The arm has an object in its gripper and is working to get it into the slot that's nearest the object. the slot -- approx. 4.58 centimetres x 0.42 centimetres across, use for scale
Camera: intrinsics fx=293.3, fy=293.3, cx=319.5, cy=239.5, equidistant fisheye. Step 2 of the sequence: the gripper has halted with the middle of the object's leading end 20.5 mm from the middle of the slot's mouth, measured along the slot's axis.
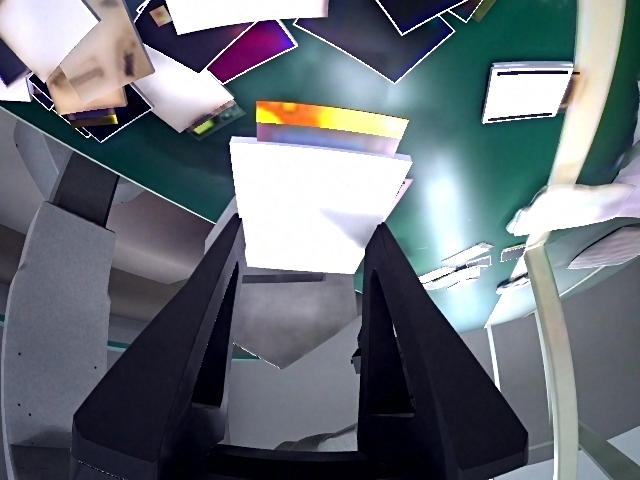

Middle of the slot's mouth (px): x=278, y=278
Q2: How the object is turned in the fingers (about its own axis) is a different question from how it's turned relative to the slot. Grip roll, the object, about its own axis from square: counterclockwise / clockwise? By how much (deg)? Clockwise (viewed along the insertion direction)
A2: Counterclockwise, 1°
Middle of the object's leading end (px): x=301, y=268
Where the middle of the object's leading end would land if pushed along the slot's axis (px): x=298, y=282
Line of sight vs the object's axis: 27°
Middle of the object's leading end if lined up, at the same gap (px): x=278, y=263
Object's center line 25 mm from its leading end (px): x=307, y=235
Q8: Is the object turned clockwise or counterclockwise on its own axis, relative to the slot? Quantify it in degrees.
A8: Clockwise, 6°
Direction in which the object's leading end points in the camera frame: [-0.14, 0.52, 0.84]
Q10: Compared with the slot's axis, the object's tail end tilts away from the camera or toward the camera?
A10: Away
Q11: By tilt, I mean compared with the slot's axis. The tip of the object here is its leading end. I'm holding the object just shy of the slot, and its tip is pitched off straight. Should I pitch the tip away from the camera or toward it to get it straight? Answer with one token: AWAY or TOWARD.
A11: AWAY
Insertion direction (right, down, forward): [-0.14, 0.42, 0.90]
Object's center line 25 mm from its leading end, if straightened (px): x=307, y=242
